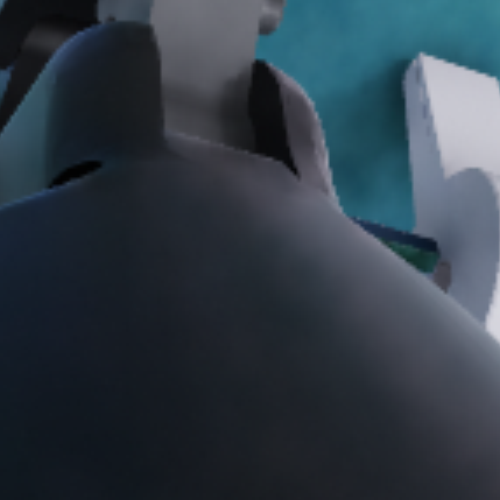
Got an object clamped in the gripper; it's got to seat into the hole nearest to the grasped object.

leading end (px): (429, 257)
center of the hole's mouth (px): (440, 283)
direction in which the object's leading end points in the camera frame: [0.84, 0.19, 0.50]
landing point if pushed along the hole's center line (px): (441, 261)
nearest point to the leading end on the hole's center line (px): (428, 280)

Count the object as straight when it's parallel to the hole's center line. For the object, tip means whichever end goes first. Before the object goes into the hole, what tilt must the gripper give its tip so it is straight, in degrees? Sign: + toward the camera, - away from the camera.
+9°
